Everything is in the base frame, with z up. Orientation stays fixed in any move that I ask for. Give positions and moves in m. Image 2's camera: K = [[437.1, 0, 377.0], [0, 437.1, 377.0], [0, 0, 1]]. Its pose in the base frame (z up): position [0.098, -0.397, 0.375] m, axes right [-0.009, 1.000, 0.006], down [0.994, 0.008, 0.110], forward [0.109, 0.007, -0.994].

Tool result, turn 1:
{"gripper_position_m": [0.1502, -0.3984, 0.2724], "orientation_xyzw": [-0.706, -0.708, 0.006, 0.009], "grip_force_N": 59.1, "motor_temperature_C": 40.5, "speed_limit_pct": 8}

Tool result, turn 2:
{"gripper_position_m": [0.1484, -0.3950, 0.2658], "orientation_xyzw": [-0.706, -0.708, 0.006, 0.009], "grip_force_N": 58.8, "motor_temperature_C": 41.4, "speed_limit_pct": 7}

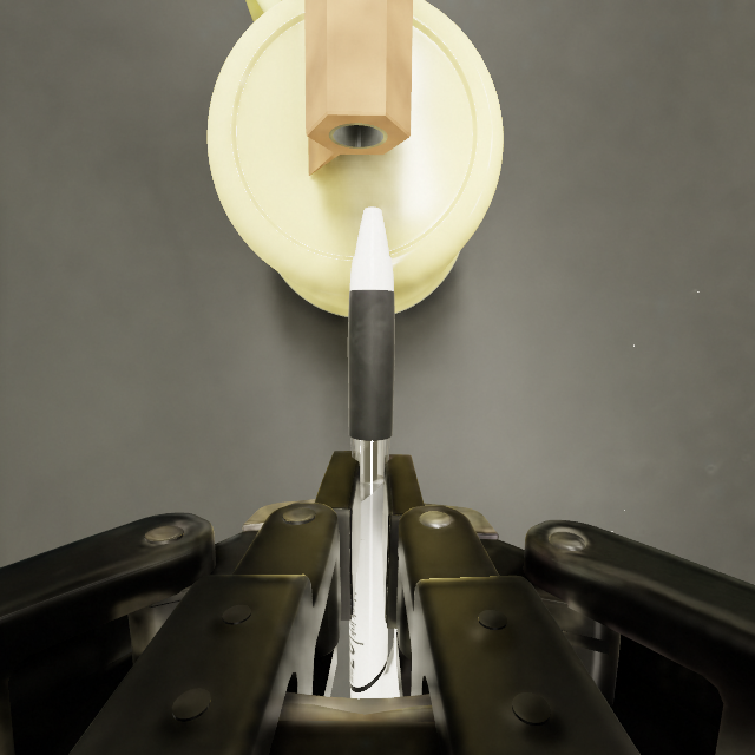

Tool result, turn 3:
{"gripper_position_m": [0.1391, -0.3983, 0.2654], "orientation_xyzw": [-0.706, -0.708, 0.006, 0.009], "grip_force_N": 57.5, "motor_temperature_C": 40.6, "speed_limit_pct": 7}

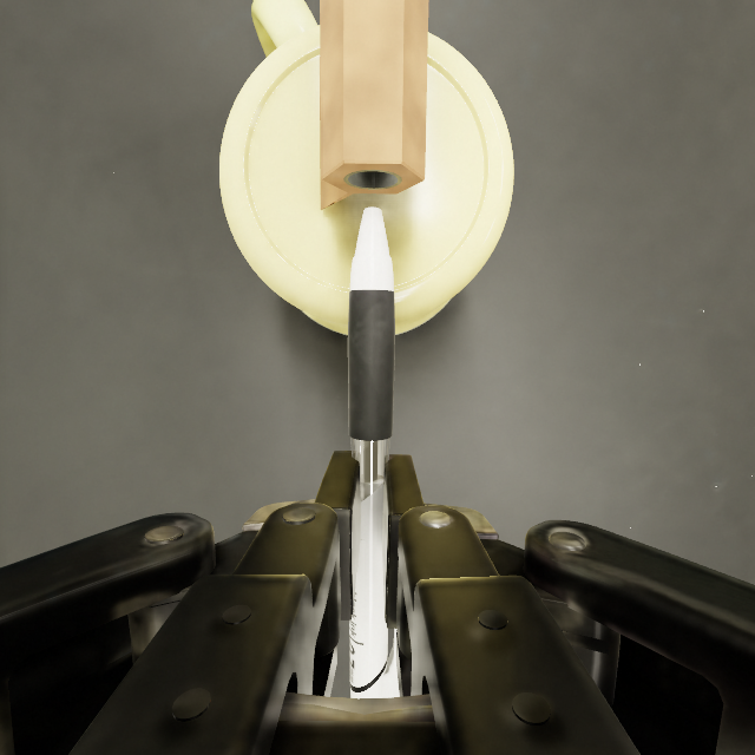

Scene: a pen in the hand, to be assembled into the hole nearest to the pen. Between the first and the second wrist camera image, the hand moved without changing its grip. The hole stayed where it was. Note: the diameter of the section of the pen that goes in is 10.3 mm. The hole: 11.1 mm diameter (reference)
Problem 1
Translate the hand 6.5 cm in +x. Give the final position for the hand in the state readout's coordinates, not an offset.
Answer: [0.2041, -0.3983, 0.2654]
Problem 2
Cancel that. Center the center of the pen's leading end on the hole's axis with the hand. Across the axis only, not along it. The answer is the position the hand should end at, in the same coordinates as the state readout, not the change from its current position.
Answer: [0.1391, -0.3982, 0.2682]
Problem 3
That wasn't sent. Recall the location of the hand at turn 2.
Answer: [0.1484, -0.3950, 0.2658]
